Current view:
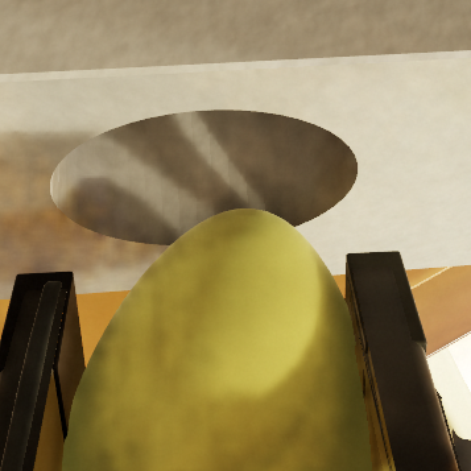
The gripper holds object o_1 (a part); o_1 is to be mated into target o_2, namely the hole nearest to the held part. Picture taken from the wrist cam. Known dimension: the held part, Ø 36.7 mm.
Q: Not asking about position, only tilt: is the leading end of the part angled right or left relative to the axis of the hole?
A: right

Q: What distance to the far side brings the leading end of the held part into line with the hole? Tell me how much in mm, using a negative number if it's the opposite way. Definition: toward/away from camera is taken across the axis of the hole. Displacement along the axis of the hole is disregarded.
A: -9.1

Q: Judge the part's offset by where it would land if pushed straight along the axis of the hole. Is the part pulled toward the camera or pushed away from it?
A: pushed

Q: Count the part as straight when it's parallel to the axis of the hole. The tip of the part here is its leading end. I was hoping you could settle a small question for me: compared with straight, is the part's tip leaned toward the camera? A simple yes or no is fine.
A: No

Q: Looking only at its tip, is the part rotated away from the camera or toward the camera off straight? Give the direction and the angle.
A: Away from the camera, 3°
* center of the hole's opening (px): (206, 186)
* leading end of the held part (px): (253, 215)
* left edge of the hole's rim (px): (52, 199)
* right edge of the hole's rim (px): (357, 173)
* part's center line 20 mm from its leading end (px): (235, 360)
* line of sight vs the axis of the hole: 64°
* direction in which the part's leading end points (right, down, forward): [0.09, -0.82, 0.56]
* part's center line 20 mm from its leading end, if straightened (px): (266, 363)
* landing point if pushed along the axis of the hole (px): (253, 212)
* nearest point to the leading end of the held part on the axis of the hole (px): (206, 189)
